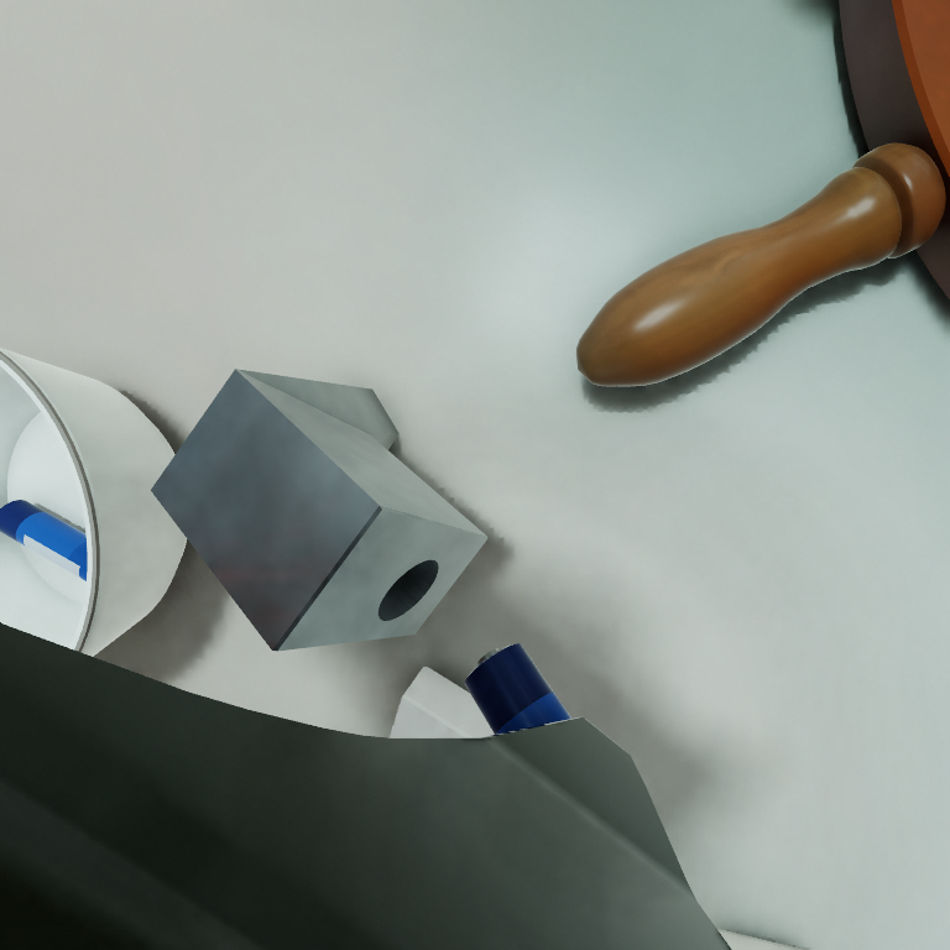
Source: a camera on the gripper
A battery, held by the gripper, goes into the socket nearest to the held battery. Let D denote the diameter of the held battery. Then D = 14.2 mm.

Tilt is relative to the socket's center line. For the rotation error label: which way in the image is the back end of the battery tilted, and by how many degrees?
Left, 12°

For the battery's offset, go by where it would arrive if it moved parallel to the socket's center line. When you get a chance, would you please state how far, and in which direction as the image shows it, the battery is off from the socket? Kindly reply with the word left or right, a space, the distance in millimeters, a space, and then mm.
right 2.1 mm

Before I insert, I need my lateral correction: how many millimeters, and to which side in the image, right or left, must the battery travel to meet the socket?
2.1 mm, left

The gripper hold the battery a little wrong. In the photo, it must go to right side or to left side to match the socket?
Left side
